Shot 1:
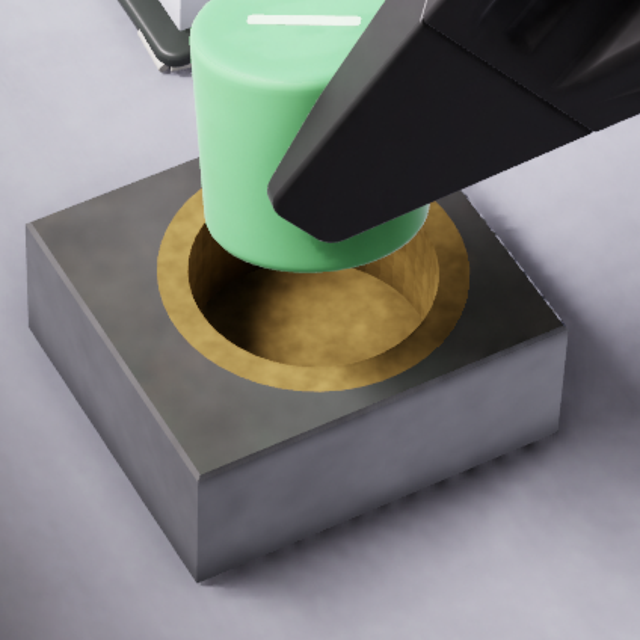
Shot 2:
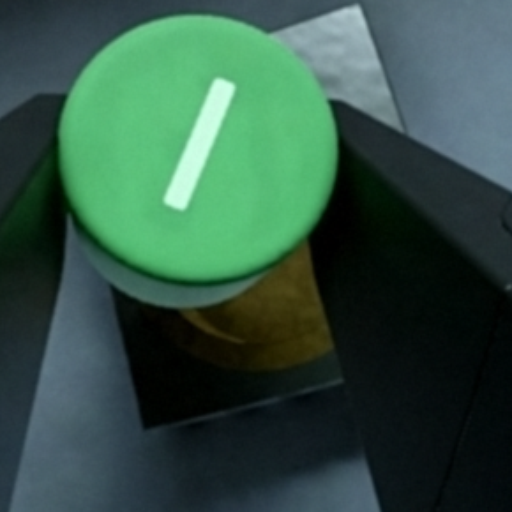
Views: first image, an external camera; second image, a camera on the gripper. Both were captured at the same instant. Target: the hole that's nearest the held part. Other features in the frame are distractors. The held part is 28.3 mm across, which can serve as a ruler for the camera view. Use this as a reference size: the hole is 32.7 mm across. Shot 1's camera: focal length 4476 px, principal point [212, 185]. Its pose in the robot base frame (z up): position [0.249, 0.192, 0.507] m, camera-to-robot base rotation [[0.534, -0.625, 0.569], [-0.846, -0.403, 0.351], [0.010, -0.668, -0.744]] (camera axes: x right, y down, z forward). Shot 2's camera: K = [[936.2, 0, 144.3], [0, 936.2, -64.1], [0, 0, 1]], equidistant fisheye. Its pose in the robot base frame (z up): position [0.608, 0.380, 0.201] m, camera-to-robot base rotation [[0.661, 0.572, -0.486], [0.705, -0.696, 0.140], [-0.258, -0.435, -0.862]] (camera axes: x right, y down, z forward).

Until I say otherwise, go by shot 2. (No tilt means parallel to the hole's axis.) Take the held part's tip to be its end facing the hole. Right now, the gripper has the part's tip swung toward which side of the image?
Left
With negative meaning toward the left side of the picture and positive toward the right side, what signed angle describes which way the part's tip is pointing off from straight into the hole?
-16°
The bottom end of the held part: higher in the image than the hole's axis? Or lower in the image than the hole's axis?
Higher
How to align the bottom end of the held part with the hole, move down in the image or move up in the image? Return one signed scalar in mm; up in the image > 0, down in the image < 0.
-1.9
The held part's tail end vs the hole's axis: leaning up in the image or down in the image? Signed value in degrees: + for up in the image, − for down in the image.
0
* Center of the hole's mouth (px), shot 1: [313, 270]
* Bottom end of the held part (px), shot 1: [317, 215]
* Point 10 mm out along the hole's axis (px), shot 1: [315, 219]
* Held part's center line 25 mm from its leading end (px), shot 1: [305, 44]
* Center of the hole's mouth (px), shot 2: [257, 231]
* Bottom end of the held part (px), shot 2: [181, 198]
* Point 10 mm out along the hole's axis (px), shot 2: [247, 220]
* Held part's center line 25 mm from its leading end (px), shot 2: [197, 151]
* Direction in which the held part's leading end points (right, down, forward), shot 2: [-0.03, 0.46, 0.89]
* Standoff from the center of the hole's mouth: 18.9 mm
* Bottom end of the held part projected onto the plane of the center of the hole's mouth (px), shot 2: [210, 221]
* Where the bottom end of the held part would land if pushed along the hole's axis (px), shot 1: [313, 312]
